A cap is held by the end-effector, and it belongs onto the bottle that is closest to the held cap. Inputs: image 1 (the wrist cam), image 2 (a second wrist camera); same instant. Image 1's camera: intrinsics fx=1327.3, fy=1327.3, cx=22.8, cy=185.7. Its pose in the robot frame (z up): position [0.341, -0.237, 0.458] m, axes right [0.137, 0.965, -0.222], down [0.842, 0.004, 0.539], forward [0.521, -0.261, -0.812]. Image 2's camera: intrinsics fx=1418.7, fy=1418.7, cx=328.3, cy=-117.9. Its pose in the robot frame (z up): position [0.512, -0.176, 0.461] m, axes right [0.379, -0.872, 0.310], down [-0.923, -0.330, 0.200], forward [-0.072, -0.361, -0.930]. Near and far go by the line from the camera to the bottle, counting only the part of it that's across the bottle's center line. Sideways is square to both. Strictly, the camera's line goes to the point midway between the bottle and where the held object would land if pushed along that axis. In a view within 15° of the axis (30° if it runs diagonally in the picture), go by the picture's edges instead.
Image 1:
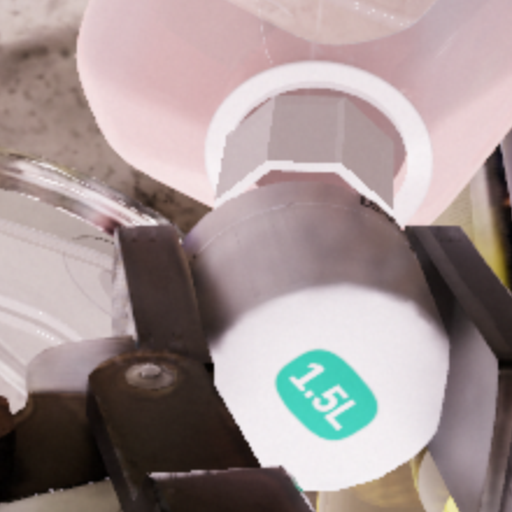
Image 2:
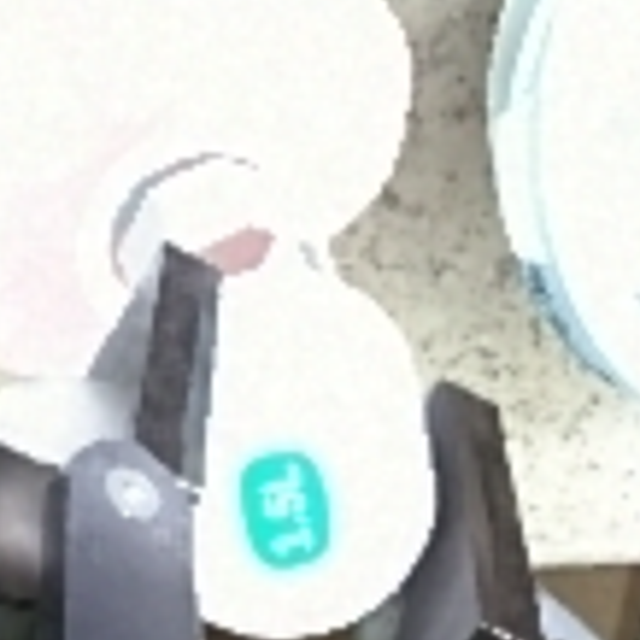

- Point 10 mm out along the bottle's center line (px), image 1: (297, 279)

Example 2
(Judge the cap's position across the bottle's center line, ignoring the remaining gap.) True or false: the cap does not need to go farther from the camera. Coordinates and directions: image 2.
True
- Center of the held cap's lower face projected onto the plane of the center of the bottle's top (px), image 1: (297, 219)
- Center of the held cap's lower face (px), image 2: (276, 397)
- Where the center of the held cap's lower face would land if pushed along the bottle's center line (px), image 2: (242, 330)

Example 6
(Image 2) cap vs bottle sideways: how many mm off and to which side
1.7 mm, left

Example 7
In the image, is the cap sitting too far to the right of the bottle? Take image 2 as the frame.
No
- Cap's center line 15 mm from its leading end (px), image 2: (281, 474)
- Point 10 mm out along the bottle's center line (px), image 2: (268, 350)
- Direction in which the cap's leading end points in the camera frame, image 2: [-0.07, -0.17, 0.98]
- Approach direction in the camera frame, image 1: [0.22, -0.54, 0.81]

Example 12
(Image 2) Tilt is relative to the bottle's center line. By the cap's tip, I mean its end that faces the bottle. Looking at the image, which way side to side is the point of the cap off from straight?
Right
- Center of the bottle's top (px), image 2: (246, 309)

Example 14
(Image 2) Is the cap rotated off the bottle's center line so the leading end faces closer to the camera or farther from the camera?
Farther
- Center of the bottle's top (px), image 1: (301, 235)
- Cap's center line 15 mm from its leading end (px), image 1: (314, 357)
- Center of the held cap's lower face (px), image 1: (290, 287)

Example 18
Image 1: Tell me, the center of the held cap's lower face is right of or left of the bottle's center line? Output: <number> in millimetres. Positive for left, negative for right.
0.7
